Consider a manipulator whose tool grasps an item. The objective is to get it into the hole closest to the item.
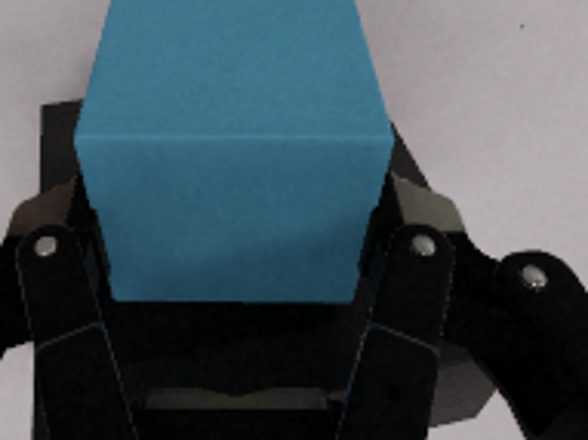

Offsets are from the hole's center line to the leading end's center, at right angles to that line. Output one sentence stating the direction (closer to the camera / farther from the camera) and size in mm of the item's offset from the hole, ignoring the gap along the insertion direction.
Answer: The item is 6.6 mm farther from the camera.

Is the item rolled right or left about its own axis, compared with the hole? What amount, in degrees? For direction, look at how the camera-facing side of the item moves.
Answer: Left, 12°

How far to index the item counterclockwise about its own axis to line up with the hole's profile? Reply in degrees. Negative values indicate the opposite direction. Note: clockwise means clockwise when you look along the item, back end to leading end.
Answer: 12

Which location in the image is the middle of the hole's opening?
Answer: (193, 235)

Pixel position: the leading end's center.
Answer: (231, 203)

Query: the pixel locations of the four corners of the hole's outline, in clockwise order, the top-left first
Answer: (78, 166), (271, 136), (339, 321), (85, 373)

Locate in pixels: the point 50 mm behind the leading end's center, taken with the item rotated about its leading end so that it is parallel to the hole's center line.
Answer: (234, 73)

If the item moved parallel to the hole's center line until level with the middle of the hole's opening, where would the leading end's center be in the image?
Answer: (231, 215)

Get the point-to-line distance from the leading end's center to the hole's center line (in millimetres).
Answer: 12.9 mm
